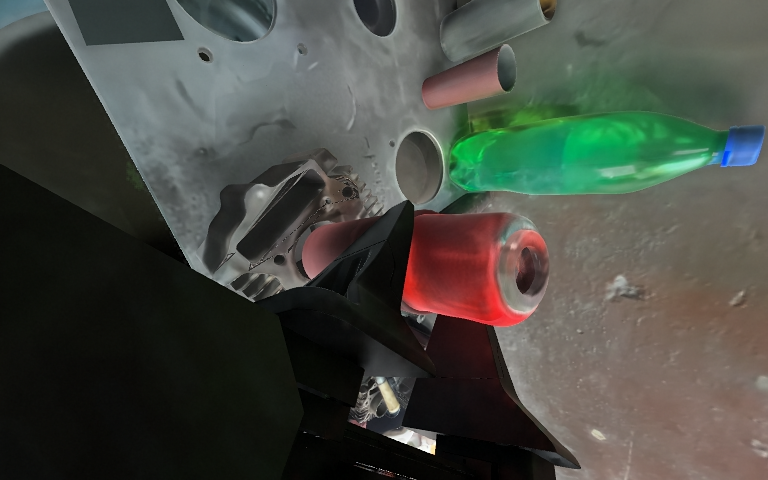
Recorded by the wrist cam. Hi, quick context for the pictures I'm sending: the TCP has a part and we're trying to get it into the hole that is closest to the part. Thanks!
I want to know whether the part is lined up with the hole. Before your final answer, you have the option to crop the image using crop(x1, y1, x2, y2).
crop(220, 120, 580, 480)
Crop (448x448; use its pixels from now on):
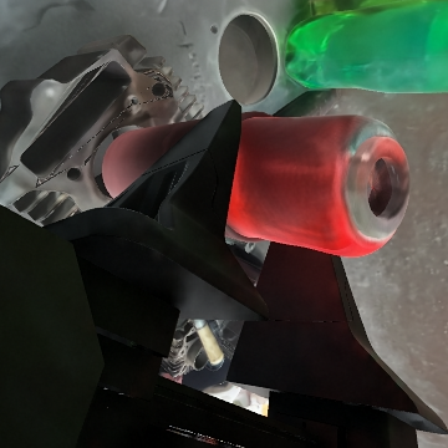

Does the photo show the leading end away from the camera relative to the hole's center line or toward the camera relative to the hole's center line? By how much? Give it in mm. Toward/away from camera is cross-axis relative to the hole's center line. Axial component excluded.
away, 1 mm

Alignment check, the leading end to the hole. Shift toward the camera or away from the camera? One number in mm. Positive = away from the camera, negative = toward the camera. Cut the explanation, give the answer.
-1

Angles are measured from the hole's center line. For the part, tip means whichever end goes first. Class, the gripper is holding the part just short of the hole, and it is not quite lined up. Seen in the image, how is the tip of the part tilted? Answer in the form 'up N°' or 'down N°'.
down 7°

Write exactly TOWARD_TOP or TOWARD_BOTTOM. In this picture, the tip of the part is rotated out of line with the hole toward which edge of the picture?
TOWARD_BOTTOM

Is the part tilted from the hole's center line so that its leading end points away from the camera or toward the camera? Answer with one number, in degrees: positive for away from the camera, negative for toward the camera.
+8

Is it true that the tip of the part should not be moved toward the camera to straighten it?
No
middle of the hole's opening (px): (132, 165)
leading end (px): (140, 168)
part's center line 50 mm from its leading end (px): (188, 171)
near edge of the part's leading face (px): (104, 156)
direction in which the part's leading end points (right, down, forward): [-0.59, 0.02, 0.80]
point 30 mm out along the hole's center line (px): (159, 175)
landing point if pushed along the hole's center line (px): (132, 165)
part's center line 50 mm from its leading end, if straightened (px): (194, 187)
